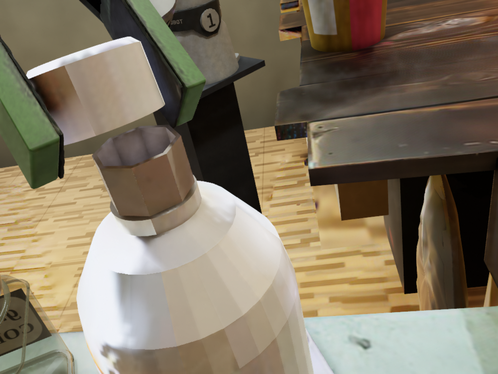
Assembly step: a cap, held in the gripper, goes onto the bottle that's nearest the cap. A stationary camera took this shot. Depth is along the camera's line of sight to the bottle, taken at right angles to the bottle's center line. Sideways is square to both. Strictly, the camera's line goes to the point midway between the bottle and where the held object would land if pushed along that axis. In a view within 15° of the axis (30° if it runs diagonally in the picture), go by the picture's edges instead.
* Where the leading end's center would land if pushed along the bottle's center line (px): (122,152)
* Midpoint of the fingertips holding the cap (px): (124,133)
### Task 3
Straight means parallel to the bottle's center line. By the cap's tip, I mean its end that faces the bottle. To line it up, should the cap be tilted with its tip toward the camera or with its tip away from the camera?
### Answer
Tilt it 16° with its tip away from the camera.
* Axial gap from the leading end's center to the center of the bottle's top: 9.4 mm
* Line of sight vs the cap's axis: 85°
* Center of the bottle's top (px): (135,145)
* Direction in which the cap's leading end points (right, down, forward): [0.32, 0.90, 0.31]
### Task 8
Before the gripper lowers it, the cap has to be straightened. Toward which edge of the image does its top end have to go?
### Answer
Right
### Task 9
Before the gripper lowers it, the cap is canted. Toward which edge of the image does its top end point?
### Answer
Left
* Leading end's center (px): (111,124)
